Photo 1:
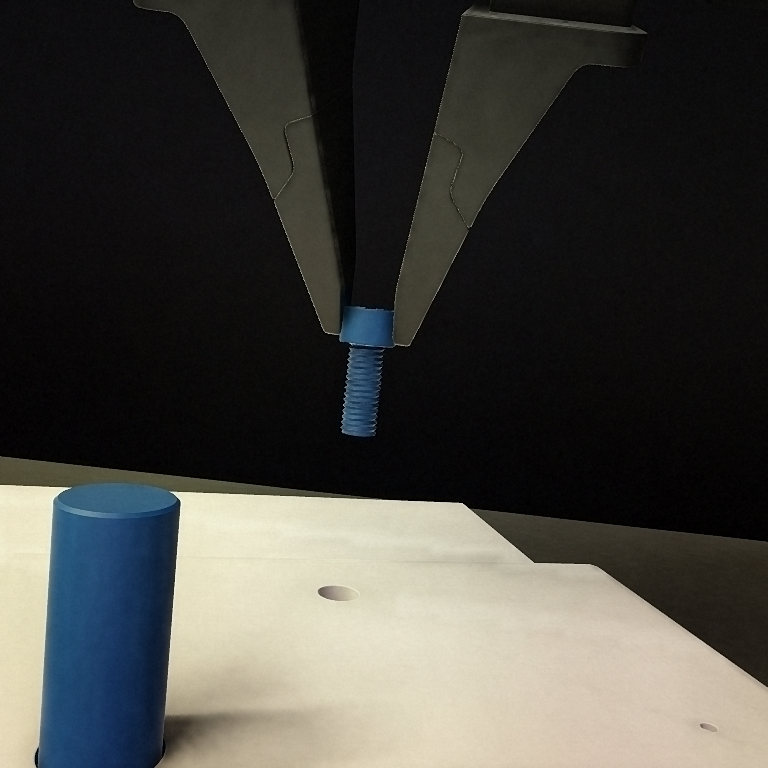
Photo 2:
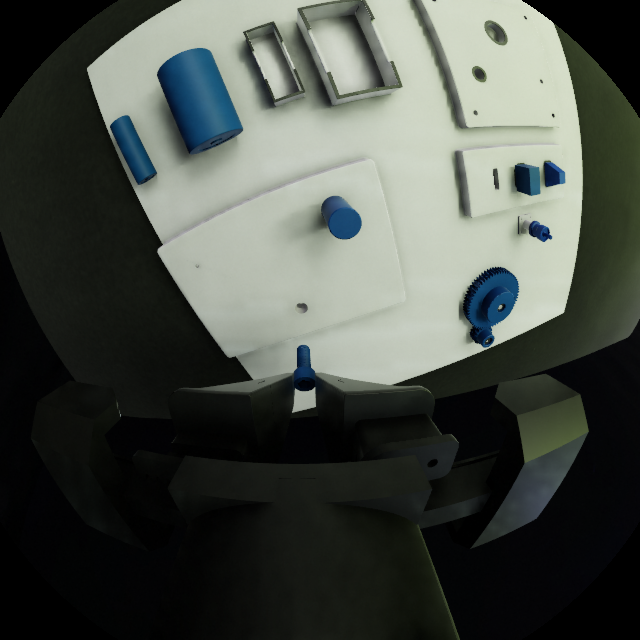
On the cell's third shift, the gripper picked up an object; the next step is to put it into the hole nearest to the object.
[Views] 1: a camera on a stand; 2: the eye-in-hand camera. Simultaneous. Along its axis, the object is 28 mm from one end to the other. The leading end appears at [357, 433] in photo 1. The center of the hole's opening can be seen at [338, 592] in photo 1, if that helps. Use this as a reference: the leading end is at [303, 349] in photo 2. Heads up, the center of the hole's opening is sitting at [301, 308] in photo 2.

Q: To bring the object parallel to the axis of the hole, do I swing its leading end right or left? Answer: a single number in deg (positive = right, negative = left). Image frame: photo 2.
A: 0

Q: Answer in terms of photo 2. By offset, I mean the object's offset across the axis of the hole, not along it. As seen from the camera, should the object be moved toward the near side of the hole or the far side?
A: near

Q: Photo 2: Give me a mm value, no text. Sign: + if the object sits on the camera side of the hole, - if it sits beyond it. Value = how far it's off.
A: -7.9
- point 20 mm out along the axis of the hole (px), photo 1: [347, 504]
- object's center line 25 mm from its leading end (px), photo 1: [369, 323]
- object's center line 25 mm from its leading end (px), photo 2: [304, 379]
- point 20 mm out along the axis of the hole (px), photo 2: [302, 325]
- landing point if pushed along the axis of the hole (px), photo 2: [301, 317]
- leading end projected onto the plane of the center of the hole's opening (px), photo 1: [343, 580]
